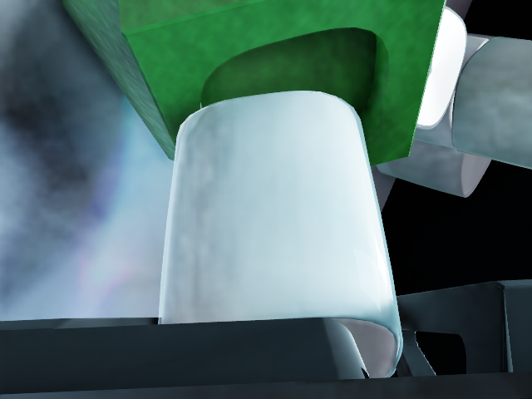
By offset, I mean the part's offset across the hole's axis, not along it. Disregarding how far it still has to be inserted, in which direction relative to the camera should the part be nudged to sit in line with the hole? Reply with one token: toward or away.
toward
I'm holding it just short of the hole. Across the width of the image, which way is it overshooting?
To the left.
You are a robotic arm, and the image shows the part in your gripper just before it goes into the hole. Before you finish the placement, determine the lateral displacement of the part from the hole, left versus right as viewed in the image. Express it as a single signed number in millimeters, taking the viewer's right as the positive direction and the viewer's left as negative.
-15.9 mm
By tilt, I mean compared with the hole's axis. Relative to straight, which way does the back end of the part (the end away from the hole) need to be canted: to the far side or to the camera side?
Far side
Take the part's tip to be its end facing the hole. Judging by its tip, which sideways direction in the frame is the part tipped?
Right
